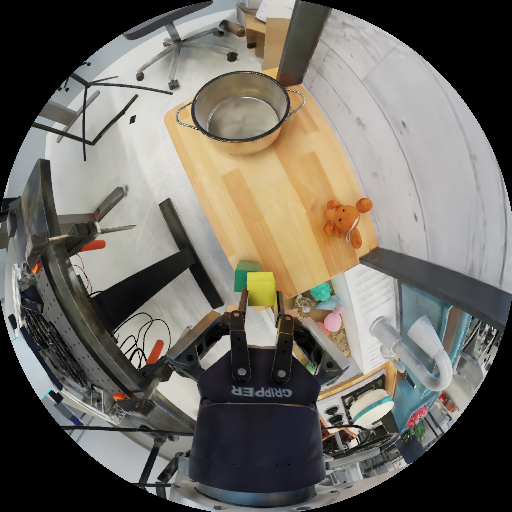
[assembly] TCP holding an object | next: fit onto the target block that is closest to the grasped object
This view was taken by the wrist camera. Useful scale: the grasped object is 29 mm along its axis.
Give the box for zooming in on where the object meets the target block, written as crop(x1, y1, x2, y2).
crop(200, 240, 300, 340)
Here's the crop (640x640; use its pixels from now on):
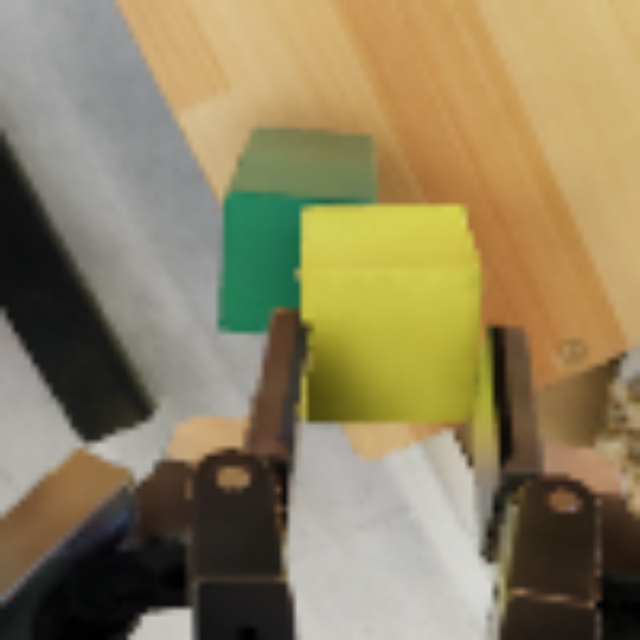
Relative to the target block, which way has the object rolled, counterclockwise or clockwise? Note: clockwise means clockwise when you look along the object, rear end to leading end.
counterclockwise
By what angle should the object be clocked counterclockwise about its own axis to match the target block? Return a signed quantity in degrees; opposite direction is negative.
-5
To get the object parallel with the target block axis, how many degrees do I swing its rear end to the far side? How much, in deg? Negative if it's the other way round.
-4
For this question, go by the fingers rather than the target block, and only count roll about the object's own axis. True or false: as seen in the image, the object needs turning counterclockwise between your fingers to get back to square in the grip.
False
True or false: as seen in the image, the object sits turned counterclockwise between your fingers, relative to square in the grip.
True
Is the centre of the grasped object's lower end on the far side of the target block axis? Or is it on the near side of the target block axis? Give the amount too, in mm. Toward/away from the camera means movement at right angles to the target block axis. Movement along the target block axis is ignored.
1.1 mm to the near side
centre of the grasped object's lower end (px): (383, 277)
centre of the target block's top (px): (295, 269)
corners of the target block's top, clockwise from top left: (224, 190), (378, 203), (365, 345), (216, 332)
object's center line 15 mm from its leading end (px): (386, 312)
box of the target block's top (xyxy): [216, 190, 378, 345]
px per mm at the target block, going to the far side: 4.9
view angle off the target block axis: 20°
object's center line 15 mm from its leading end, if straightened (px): (384, 306)
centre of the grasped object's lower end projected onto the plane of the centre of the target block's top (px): (382, 268)
